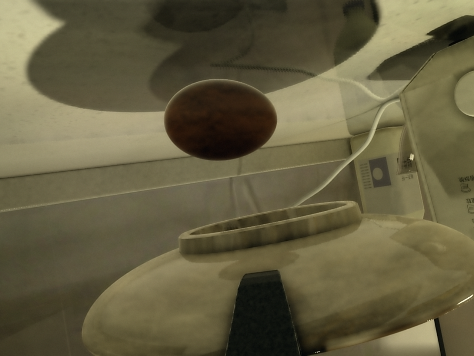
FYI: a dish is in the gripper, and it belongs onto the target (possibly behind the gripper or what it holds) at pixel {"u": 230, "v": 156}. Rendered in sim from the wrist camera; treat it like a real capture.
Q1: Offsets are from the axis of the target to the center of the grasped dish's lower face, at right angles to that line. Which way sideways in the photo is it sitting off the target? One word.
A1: right

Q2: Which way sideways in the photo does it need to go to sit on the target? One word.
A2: left

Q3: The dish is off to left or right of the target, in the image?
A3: Right
